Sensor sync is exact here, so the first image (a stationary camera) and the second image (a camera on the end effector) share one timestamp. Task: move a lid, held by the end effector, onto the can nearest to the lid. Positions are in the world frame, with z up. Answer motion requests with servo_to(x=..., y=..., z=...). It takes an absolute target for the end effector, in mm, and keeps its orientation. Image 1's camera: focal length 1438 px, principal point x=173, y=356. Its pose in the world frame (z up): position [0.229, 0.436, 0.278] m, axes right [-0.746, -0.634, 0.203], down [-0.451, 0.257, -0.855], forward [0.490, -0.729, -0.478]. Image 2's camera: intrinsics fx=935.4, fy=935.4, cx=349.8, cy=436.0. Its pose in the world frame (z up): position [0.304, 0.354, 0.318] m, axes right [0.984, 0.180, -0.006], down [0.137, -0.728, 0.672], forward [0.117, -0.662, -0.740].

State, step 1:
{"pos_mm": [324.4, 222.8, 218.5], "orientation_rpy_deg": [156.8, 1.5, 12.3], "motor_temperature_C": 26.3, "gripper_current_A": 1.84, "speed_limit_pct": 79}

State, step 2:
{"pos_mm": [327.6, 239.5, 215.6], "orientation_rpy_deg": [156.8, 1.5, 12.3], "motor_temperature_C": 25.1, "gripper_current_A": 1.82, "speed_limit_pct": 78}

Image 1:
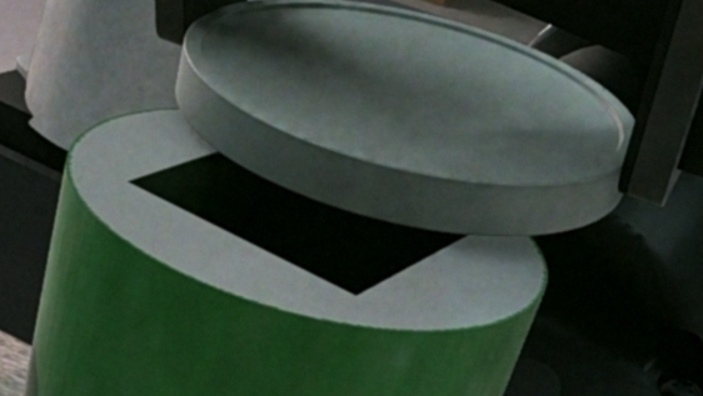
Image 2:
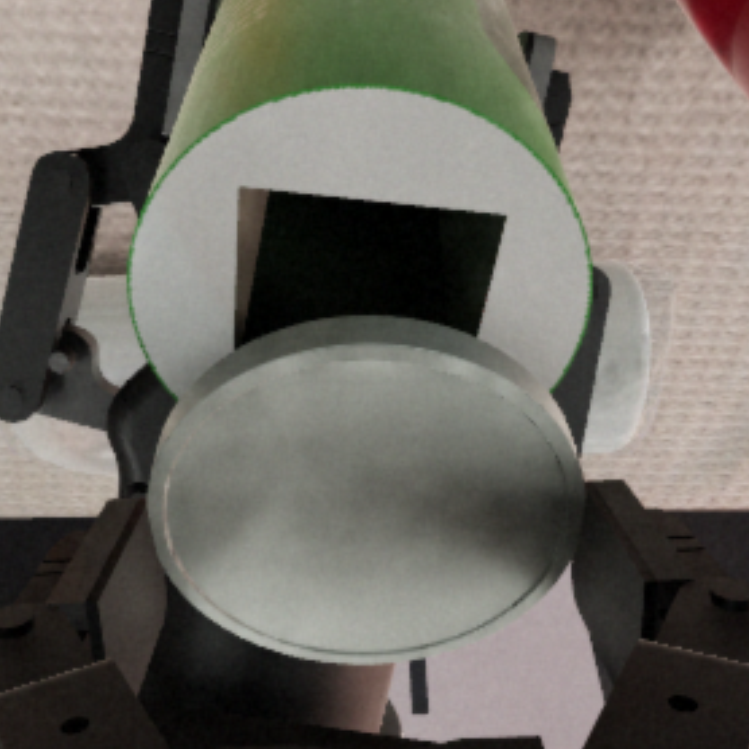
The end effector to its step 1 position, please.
servo_to(x=324.4, y=222.8, z=218.5)
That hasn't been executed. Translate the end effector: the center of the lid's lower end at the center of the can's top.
servo_to(x=320.2, y=272.6, z=212.7)
